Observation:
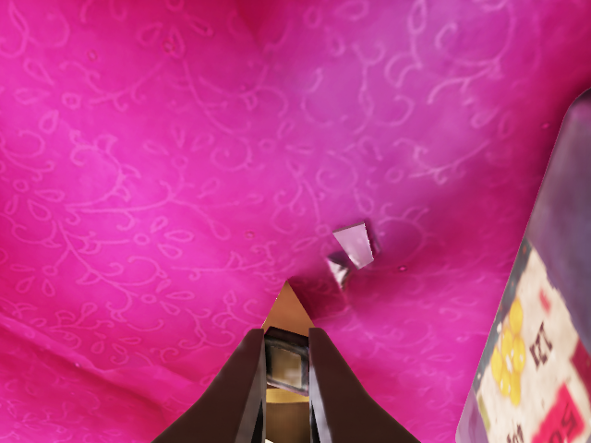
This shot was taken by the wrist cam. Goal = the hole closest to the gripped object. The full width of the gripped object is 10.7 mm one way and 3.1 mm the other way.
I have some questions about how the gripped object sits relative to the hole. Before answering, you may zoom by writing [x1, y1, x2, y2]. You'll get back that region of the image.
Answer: [240, 320, 340, 420]
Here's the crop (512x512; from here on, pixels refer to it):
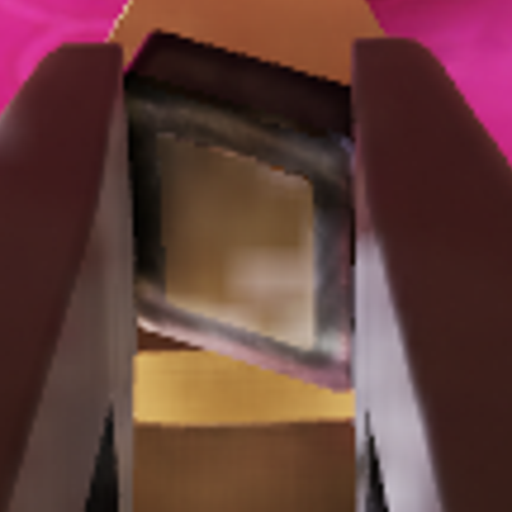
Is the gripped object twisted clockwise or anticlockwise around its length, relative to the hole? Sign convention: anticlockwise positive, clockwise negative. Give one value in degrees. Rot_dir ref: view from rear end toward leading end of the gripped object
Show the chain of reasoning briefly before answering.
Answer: Across its leading end, its midline runs from (144, 304) to (367, 377)
Matched to the hole, that would run from (132, 344) to (375, 335)
So it's rolled about 25° clockwise
=> -25
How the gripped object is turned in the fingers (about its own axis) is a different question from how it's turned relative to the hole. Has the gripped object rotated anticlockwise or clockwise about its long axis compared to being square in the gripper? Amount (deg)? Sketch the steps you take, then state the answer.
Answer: Across its leading end, its midline runs from (144, 304) to (367, 377)
Square in the fingers, that would run from (132, 342) to (375, 337)
So it's rolled about 23° clockwise
=> 23° clockwise
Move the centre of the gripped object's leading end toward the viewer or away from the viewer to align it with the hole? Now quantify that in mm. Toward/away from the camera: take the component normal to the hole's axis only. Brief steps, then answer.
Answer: Leading end at (254, 340), hole at (260, 384)
Gap along the axis ≈ 2.2 mm
Pushed straight in, it lands at (254, 371)
Its miss has a component of 13.2 px away from the viewer
Scale that way ≈ 18.78 px/mm
Offset = 13.2 / 18.78 = 0.7 mm
=> 0.7 mm toward
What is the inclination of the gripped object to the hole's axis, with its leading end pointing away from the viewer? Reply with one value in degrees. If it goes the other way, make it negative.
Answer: -1
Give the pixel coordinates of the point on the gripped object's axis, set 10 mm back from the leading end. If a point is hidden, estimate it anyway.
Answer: (250, 181)
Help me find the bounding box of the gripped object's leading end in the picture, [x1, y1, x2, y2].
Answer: [130, 280, 379, 402]
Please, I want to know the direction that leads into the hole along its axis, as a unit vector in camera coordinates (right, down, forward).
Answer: [0.00, 0.82, 0.57]
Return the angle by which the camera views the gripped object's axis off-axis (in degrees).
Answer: 40
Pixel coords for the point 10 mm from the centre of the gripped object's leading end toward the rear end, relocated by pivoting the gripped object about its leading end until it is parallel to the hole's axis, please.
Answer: (251, 185)
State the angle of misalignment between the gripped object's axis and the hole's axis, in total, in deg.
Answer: 1
